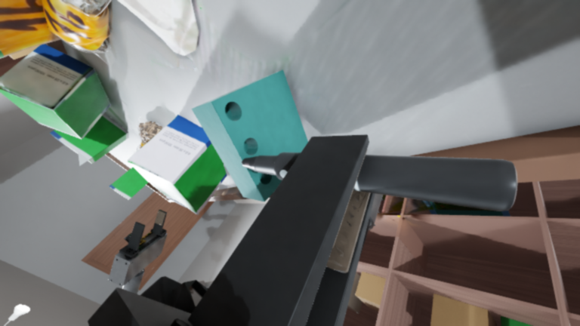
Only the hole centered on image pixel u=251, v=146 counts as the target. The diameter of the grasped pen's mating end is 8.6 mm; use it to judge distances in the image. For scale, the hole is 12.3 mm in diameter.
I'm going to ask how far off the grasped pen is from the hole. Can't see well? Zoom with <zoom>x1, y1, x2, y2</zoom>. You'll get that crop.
<zoom>190, 110, 290, 210</zoom>
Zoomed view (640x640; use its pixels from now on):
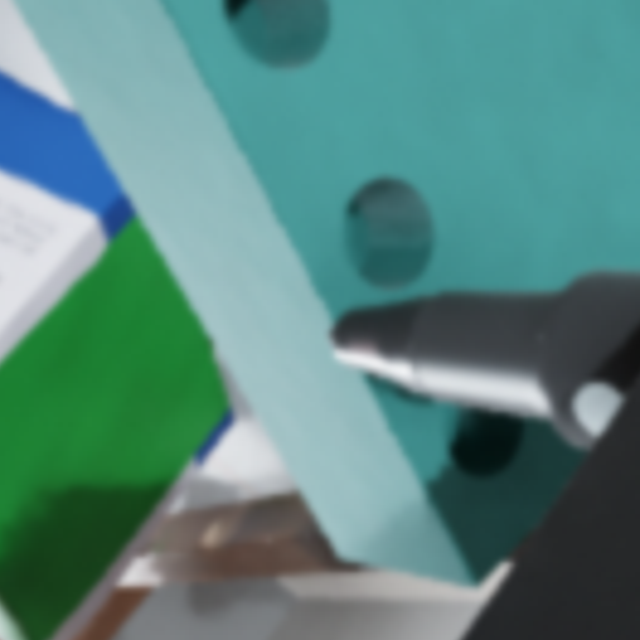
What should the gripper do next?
Swing the grasped pen's back end 2 degrees toward the top of the picture and 4 degrees to the near side, pivoting on its leading end. Shift the grasped pen 10.9 mm toward the top of the picture and 8.0 mm to the far side. Then slide it straight in.
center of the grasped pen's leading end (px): (333,335)
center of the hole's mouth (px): (390,233)
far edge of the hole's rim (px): (434,234)
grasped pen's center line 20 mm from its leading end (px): (469,347)
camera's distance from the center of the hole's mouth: 14.3 cm
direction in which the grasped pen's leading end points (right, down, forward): [-0.79, -0.06, 0.61]
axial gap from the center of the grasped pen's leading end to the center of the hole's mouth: 0.5 mm
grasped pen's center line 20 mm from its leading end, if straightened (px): (459,340)
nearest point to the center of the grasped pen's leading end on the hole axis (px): (393,233)
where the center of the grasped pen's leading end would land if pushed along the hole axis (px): (331,335)
